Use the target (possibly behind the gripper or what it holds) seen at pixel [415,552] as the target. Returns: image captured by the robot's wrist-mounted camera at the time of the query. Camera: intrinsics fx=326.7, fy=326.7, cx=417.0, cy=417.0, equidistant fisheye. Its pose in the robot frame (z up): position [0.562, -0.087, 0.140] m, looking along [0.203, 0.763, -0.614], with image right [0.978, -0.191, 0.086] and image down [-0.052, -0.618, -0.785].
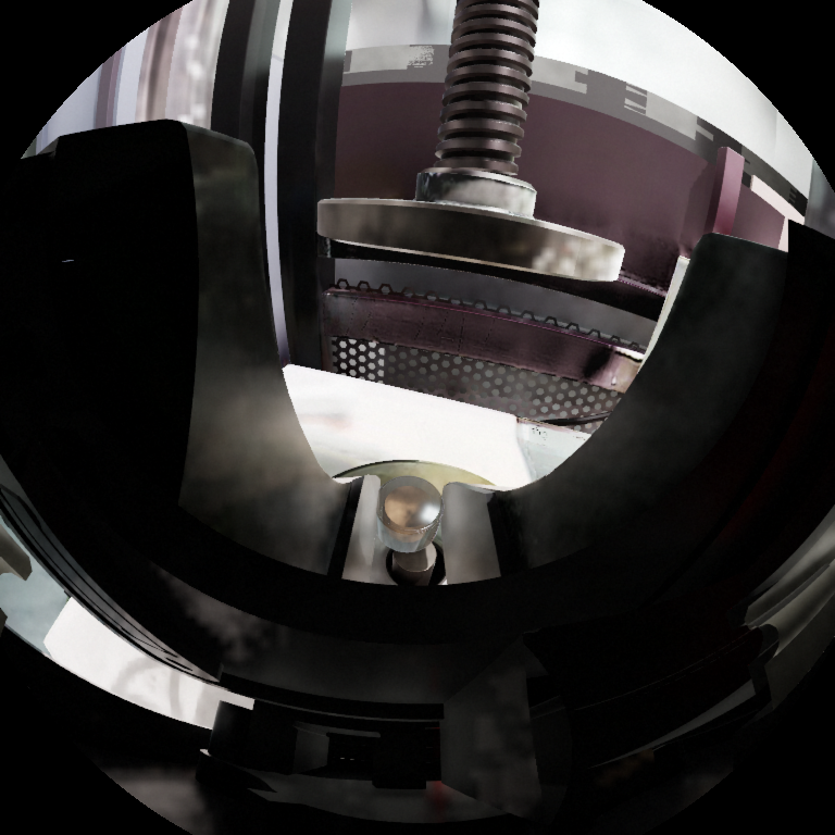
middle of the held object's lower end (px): (406, 524)
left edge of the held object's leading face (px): (375, 519)
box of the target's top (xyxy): [392, 534, 437, 571]
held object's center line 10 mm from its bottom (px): (408, 511)
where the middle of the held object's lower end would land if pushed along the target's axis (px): (404, 543)

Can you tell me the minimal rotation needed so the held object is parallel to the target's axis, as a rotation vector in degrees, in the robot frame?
[-5, 0, 0]

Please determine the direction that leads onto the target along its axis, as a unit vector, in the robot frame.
[0.00, 0.00, -1.00]

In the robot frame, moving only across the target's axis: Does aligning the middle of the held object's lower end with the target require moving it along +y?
no

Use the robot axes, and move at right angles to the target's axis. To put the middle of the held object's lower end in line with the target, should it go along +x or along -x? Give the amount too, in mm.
+x, 4 mm

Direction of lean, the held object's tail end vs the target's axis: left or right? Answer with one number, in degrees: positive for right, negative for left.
+1.1

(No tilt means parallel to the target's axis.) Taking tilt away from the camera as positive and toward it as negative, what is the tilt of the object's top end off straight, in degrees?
-5.1°

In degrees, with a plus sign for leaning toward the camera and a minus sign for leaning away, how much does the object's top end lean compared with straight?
+5.1°

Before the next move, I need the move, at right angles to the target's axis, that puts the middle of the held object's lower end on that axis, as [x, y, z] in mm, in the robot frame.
[3.8, -5.1, 0.0]

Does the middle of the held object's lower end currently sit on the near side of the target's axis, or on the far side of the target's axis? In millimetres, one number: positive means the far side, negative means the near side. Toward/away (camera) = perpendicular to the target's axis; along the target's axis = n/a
+4

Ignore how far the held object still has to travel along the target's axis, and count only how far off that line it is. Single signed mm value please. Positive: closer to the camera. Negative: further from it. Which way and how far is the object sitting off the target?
-4
